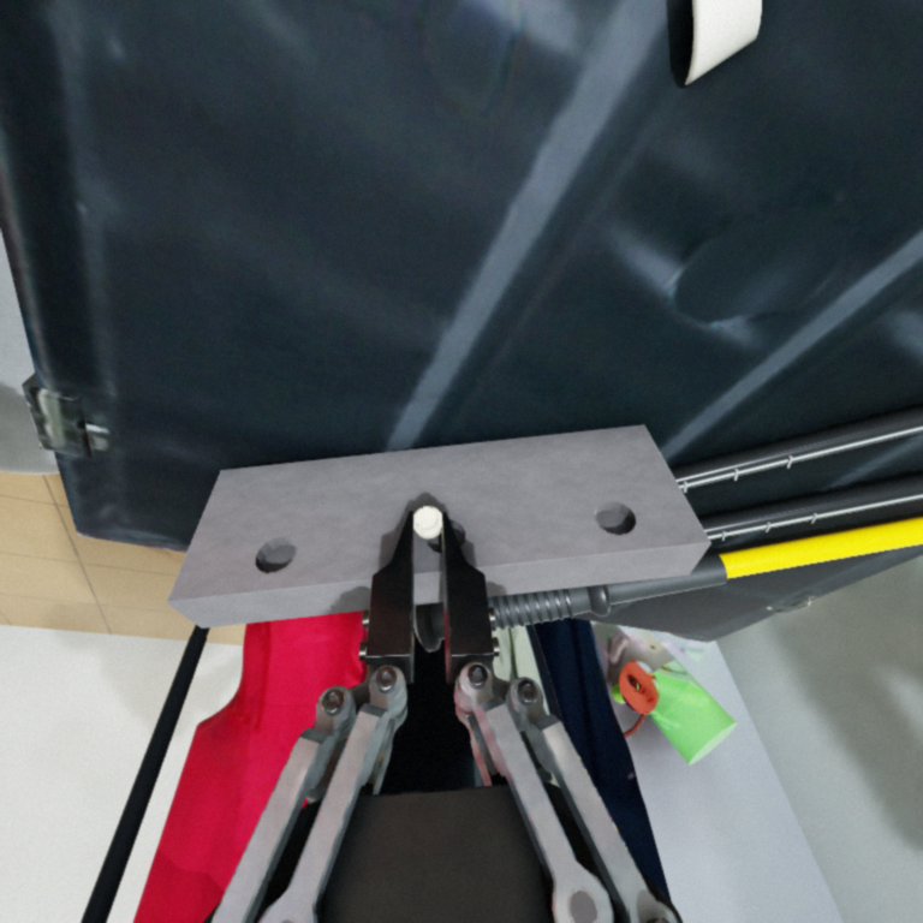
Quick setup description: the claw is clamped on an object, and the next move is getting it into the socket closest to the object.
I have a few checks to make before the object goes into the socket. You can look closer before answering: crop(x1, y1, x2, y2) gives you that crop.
crop(350, 470, 480, 600)
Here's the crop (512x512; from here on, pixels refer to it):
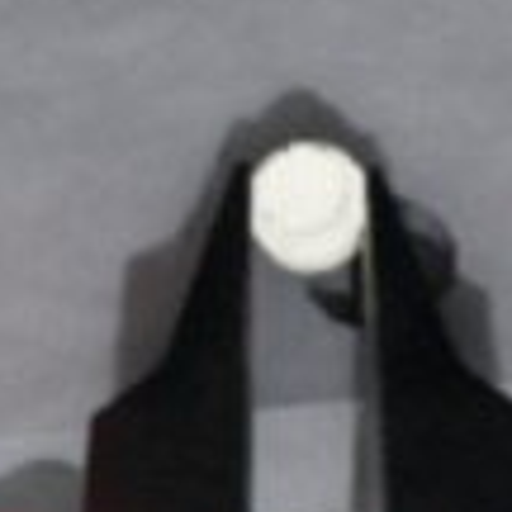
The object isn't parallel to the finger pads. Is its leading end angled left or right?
right
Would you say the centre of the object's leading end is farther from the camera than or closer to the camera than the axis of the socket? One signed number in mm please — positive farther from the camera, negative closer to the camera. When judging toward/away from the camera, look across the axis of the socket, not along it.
+4.1
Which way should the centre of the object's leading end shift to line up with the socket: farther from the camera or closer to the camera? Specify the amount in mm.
closer, 4.1 mm
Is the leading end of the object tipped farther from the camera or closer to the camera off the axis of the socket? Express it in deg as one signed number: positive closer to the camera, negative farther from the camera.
-19
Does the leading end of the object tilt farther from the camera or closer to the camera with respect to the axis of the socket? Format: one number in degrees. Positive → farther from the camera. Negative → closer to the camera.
+19
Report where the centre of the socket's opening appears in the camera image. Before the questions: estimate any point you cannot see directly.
(378, 260)
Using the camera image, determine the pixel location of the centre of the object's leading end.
(313, 215)
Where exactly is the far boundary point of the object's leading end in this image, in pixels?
(301, 159)
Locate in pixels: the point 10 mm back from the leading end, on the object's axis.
(301, 187)
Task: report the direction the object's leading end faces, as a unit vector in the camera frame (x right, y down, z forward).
[0.04, 0.40, 0.92]
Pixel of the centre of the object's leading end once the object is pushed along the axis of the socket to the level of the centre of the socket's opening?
(318, 238)
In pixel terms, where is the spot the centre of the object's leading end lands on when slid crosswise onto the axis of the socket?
(374, 237)
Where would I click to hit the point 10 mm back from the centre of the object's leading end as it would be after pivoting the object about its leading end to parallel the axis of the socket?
(300, 156)
